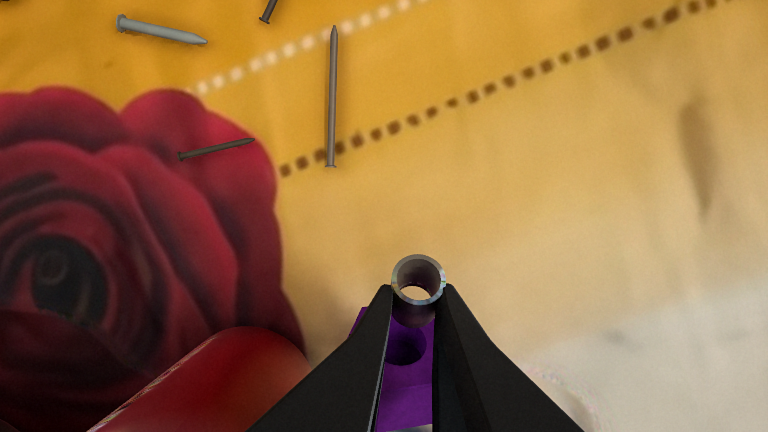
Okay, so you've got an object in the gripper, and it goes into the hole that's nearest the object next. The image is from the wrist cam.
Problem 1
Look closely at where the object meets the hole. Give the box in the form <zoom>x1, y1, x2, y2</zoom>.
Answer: <zoom>300, 220, 480, 400</zoom>
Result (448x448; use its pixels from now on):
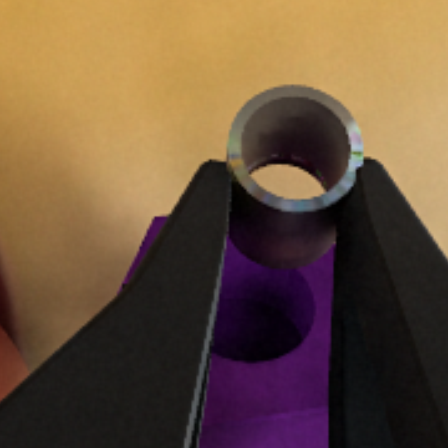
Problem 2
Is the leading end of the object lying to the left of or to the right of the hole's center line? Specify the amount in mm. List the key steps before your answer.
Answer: Leading end at (281, 210), hole at (247, 303)
Gap along the axis ≈ 16.0 mm
Pushed straight in, it lands at (270, 291)
Its miss has a component of 20.8 px to the right
Scale that way ≈ 7.73 px/mm
Offset = 20.8 / 7.73 = 2.7 mm
Answer: Right, 2.7 mm
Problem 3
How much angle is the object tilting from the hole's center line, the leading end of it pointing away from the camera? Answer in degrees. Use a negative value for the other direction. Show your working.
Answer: Leading end at (281, 210)
10 mm back along its center line: (288, 180)
If it were straight, that would be at (289, 154)
The difference has a component of 22.6 px nearer to the camera
At about 6.37 px/mm, that's 22.6 / 6.37 = 3.5 mm
Its rear end leans asin(3.5 / 10) = 20° that way, so its leading end points further from the camera
Answer: 20
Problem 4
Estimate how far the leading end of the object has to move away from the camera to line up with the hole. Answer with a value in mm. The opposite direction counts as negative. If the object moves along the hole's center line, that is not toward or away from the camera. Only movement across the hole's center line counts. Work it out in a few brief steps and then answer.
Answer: Leading end at (281, 210), hole at (247, 303)
Gap along the axis ≈ 16.0 mm
Pushed straight in, it lands at (270, 291)
Its miss has a component of 15.3 px further from the camera
Scale that way ≈ 6.34 px/mm
Offset = 15.3 / 6.34 = 2.4 mm
Answer: -2.4
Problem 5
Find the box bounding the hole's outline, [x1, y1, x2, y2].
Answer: [179, 248, 315, 362]
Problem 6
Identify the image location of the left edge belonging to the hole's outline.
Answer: (180, 292)
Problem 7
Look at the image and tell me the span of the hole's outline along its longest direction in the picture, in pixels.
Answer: 136 px
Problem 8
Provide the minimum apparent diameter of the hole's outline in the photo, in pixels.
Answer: 112 px
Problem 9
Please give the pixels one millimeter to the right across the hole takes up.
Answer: 7.8
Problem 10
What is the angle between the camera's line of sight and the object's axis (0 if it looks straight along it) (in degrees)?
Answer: 20°
